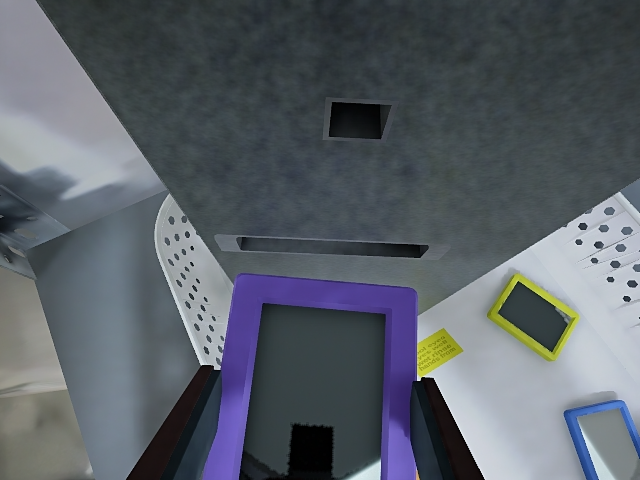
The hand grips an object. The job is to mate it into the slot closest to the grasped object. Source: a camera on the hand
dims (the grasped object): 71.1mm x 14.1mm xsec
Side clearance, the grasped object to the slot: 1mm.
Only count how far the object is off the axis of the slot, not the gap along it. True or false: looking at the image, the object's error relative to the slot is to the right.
False

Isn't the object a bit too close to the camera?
No

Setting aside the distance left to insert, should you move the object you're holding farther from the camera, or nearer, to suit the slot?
Nearer

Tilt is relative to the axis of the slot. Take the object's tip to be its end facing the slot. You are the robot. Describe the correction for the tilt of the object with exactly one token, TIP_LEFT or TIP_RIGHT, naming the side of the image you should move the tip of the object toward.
TIP_LEFT

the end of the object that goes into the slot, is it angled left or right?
right
